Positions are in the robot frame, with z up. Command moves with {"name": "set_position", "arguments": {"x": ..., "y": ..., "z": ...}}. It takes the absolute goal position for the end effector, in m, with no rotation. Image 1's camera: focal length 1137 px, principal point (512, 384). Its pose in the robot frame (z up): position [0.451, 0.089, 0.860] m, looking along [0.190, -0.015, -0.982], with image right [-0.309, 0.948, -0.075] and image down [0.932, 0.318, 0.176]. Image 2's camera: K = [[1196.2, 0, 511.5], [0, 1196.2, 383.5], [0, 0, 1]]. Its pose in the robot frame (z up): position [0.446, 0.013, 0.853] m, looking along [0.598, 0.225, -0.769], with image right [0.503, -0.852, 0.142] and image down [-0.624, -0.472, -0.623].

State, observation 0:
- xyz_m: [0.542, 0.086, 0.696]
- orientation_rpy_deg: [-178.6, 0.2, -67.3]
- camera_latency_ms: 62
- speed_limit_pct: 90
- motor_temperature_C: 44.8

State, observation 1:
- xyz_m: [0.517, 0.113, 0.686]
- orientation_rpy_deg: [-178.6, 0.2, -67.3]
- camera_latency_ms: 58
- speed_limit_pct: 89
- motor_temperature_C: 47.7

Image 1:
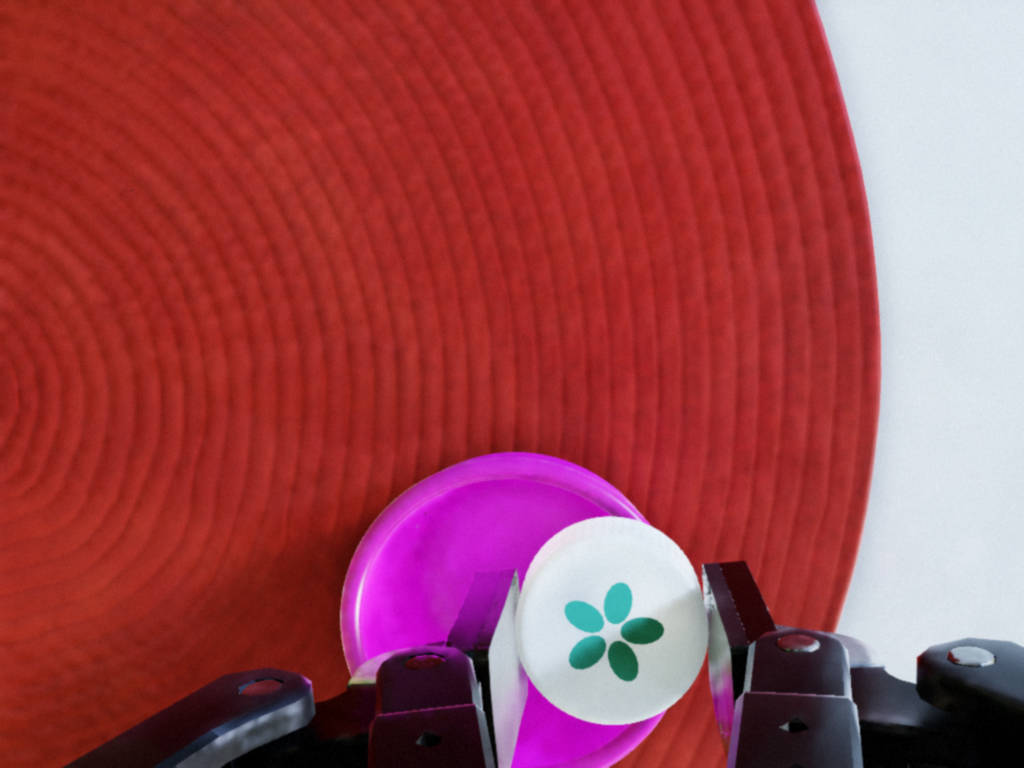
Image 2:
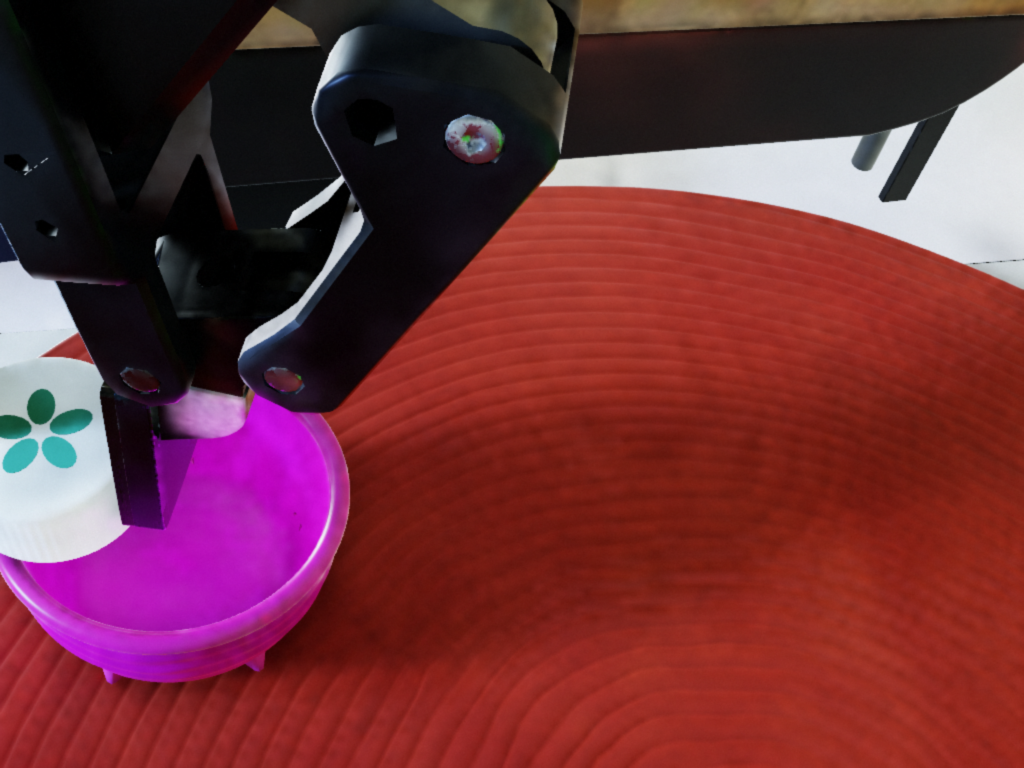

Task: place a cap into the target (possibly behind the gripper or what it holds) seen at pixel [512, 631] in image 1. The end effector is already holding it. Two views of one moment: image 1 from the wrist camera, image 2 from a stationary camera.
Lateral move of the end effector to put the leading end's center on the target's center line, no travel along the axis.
{"name": "set_position", "arguments": {"x": 0.528, "y": 0.099, "z": 0.686}}
